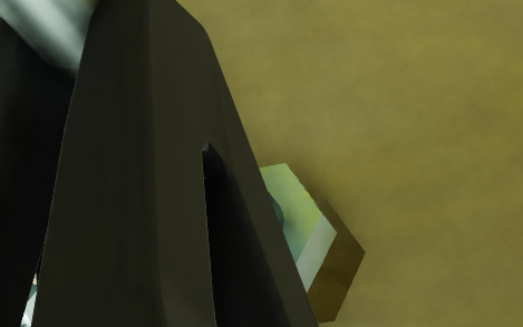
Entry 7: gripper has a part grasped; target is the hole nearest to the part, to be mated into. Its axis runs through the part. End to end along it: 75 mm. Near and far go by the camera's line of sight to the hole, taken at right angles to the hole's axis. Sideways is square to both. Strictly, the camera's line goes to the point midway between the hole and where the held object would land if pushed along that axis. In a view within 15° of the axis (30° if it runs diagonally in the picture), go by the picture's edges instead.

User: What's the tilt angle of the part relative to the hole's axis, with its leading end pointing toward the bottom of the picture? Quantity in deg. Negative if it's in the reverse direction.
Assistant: +4.4
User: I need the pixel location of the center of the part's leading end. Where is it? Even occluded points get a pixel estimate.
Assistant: [271, 247]
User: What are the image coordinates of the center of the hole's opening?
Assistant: [296, 264]
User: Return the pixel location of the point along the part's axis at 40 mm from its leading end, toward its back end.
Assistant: [87, 40]
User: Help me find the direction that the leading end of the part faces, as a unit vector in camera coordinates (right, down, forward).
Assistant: [0.46, 0.58, 0.67]
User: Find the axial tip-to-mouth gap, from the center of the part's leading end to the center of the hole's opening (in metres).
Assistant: 0.0055 m
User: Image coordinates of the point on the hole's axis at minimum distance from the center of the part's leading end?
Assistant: [274, 246]
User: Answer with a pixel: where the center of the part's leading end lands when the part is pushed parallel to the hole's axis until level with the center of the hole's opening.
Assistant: [293, 266]
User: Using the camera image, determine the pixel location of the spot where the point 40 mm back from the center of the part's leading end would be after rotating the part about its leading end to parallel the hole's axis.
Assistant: [65, 71]
